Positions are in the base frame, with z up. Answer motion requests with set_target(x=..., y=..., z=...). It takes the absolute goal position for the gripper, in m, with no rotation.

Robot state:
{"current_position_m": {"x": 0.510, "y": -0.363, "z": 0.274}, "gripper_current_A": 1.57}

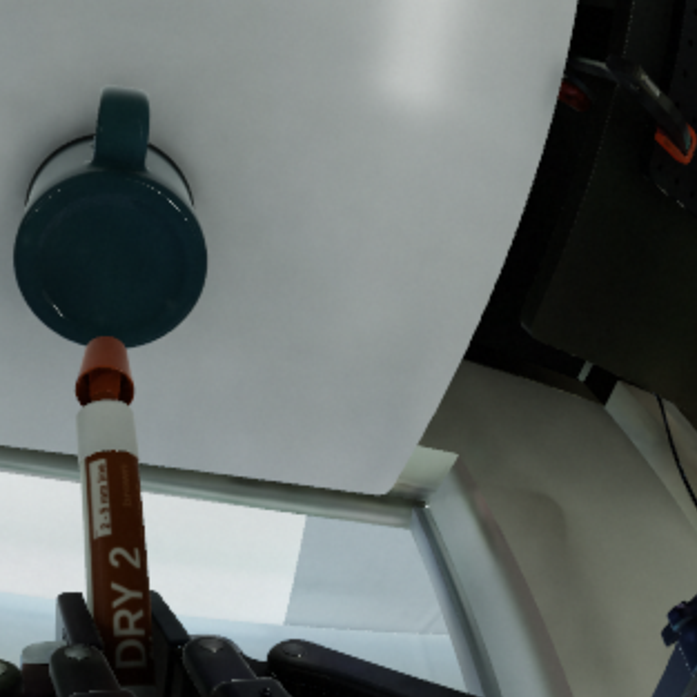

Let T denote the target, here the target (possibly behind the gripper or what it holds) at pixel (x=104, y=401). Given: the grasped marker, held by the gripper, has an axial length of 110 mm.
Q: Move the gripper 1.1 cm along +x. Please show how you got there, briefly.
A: Now at {"x": 0.510, "y": -0.363, "z": 0.274}
Move by {"x": 0.011, "y": 0.000, "z": 0.000}
x: 0.510 + 0.011 = 0.521
y: -0.363 + 0.000 = -0.363
z: 0.274 + 0.000 = 0.274
=> set_target(x=0.521, y=-0.363, z=0.274)

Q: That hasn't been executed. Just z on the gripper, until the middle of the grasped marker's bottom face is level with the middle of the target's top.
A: set_target(x=0.510, y=-0.363, z=0.269)

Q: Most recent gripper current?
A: 1.57 A
